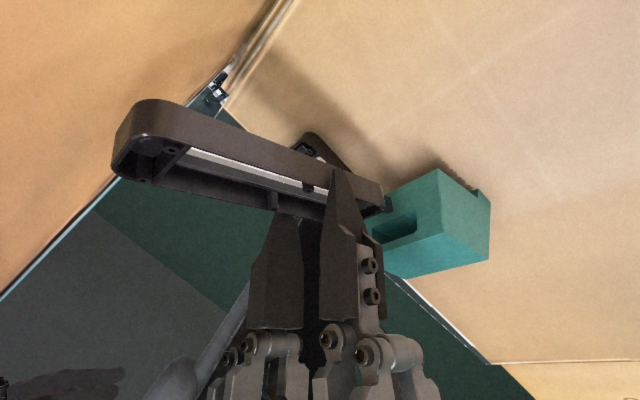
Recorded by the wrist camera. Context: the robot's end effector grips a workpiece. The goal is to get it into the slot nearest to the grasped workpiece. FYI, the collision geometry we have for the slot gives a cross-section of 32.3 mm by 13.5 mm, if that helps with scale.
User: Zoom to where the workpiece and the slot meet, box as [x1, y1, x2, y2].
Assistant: [150, 0, 510, 360]
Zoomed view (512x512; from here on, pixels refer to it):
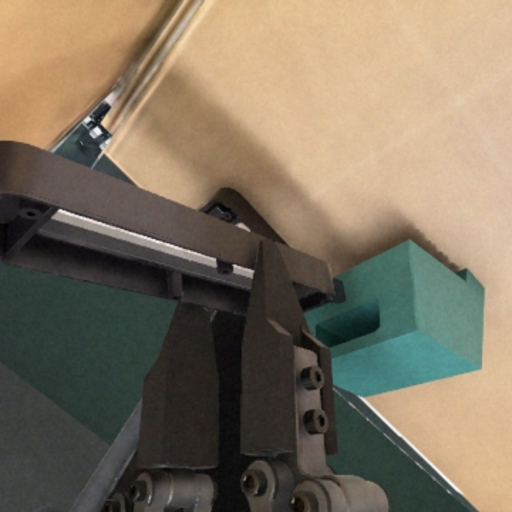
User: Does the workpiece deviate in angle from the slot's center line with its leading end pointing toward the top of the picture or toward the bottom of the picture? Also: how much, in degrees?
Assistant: up, 8°
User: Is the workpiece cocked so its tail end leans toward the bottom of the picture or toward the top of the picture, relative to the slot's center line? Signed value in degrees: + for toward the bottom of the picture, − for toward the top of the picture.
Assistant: 8
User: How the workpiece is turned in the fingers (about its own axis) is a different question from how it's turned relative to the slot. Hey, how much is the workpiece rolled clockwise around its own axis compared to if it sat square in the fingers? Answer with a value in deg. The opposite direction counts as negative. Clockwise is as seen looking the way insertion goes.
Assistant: -1
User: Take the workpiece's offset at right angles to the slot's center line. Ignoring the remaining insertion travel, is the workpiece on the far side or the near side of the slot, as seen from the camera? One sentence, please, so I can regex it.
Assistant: It is on the far side.
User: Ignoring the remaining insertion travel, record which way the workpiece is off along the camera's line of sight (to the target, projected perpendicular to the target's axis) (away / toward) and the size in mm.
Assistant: Away, 3.5 mm
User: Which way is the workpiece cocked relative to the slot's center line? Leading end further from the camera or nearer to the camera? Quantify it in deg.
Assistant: further, 15°
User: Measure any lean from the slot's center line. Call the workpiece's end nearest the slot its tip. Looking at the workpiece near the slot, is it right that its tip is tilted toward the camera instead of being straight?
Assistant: No
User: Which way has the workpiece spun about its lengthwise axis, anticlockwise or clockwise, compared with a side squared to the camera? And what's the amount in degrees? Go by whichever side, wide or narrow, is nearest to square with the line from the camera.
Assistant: anticlockwise, 32°
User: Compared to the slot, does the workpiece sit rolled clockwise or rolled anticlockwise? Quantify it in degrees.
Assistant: anticlockwise, 1°
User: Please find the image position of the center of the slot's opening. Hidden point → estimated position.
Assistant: (345, 326)
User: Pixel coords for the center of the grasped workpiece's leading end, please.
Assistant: (319, 301)
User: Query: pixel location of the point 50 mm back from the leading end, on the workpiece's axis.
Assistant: (223, 273)
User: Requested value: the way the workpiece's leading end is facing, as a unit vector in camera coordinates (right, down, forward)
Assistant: [0.71, 0.20, 0.68]
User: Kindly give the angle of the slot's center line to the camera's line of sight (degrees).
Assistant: 48°
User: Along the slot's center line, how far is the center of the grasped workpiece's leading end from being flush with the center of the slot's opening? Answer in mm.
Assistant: 14.7 mm
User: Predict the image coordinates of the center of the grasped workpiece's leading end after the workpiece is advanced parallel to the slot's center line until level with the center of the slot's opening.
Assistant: (344, 315)
